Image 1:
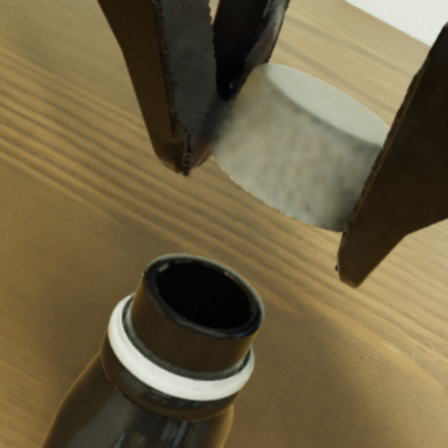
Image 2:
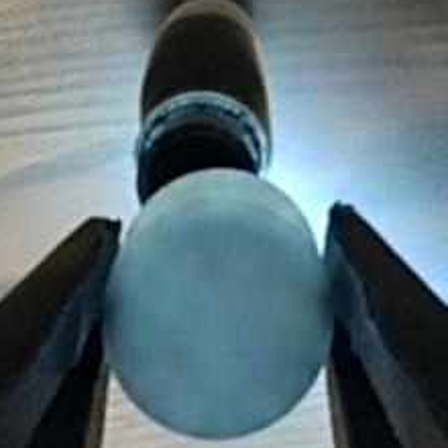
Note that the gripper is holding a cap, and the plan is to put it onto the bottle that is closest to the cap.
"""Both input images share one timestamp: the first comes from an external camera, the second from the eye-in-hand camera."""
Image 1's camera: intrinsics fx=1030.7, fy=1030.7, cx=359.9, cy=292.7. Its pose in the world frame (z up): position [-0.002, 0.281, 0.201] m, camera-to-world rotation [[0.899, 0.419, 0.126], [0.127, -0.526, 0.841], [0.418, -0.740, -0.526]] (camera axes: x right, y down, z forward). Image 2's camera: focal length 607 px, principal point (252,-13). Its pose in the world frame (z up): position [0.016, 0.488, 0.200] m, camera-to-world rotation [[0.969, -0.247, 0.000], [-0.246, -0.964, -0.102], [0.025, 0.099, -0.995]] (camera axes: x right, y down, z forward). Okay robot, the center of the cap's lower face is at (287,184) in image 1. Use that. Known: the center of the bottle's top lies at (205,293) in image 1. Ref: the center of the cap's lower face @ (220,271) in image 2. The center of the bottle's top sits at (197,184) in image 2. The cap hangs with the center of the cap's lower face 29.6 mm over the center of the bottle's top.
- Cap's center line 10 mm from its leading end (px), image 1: (314,135)
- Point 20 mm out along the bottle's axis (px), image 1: (243,210)
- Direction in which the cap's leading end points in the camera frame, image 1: [-0.49, 0.79, 0.36]
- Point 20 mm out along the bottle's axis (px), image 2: (189,236)
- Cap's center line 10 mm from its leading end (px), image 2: (219,300)
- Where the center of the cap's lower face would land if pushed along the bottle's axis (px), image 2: (224,186)
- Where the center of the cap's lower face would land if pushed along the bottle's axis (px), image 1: (227,308)
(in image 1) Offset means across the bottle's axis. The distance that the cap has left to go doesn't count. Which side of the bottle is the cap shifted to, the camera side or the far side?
The camera side, 1.6 mm.
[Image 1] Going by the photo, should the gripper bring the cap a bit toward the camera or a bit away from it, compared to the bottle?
A bit away from the camera, 1.6 mm.
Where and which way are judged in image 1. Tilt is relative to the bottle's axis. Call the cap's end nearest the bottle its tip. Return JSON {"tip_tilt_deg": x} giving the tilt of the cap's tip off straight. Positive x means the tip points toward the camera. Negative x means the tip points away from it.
{"tip_tilt_deg": 10}
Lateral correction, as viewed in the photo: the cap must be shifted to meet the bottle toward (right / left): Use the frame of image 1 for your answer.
Left
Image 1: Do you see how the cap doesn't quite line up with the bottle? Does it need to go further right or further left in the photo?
It needs to go further left.
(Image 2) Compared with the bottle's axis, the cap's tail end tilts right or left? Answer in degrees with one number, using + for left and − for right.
0
